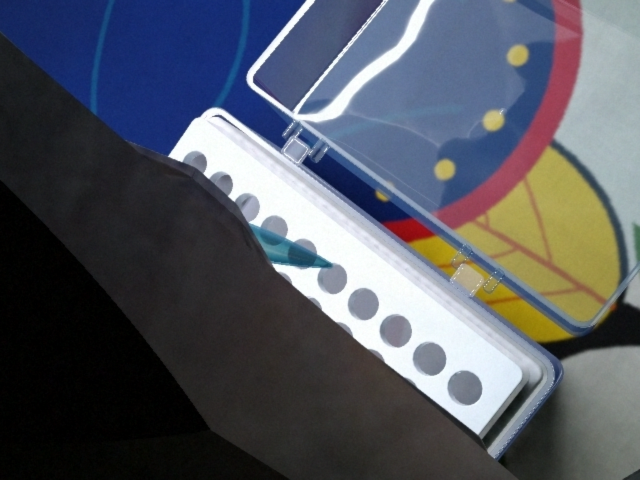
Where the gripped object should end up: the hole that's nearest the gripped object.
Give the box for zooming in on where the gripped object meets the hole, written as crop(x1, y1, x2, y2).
crop(270, 220, 370, 320)
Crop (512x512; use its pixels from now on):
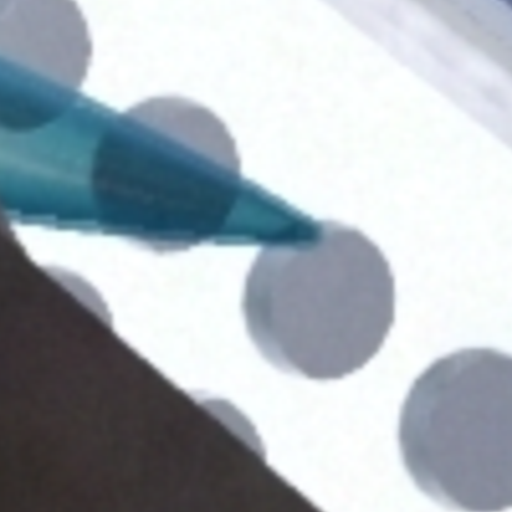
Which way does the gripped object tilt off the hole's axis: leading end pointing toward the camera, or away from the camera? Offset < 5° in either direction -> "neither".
neither
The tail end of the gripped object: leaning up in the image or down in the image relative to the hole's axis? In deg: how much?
0°
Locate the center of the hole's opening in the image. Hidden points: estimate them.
(318, 301)
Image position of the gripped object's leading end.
(310, 233)
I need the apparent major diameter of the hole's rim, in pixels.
161 px
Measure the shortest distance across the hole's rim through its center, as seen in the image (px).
149 px
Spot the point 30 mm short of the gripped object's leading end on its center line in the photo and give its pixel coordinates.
(51, 157)
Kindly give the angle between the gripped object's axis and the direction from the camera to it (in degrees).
22°
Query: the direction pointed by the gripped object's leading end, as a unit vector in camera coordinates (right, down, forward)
[0.37, 0.13, 0.92]
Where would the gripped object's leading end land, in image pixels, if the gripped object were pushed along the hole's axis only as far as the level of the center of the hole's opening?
(327, 238)
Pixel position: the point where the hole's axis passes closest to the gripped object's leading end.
(301, 296)
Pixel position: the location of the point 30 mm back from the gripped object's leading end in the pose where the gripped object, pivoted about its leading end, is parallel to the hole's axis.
(48, 154)
